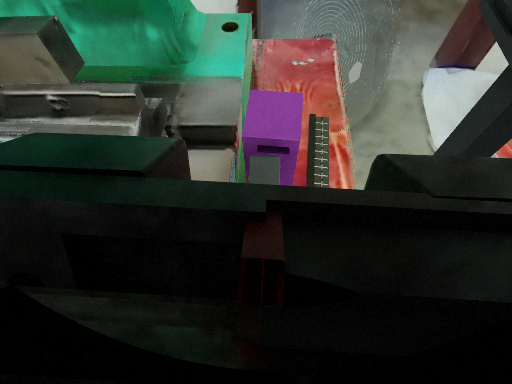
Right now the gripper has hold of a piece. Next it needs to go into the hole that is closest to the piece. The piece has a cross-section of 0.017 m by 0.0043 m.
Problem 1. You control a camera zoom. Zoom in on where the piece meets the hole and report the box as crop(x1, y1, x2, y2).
crop(210, 110, 310, 210)
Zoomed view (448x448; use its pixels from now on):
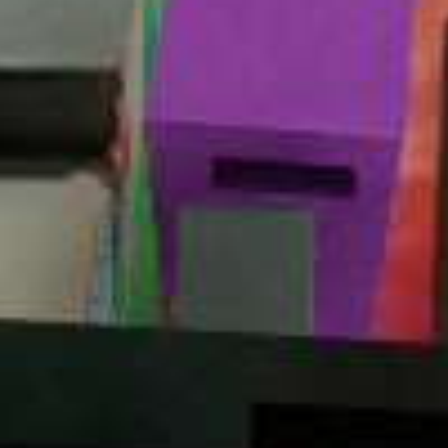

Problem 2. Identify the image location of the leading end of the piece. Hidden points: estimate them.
(246, 202)

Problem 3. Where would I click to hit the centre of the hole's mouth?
(282, 178)

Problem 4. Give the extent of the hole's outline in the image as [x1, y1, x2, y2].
[207, 157, 357, 199]

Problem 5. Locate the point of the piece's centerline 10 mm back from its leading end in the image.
(243, 278)

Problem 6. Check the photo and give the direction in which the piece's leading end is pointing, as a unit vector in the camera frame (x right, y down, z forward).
[0.04, -0.97, 0.26]

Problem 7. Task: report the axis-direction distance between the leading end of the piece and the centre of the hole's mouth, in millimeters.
7.4

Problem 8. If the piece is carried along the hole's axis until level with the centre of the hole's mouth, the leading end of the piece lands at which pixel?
(252, 155)

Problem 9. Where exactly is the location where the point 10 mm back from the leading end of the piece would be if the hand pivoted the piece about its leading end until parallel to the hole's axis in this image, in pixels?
(237, 269)

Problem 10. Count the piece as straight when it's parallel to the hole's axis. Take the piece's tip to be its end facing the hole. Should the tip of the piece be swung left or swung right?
It should be swung right.

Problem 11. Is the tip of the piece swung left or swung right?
It's swung left.

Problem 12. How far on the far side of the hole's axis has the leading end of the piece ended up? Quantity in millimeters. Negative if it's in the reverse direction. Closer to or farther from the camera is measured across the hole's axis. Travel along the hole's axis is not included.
-3.9

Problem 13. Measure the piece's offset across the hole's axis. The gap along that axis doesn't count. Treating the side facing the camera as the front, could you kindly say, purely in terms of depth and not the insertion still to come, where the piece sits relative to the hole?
In front of it

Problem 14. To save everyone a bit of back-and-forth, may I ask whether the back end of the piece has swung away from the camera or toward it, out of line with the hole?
Away

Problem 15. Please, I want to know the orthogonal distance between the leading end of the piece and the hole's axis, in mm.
5.6
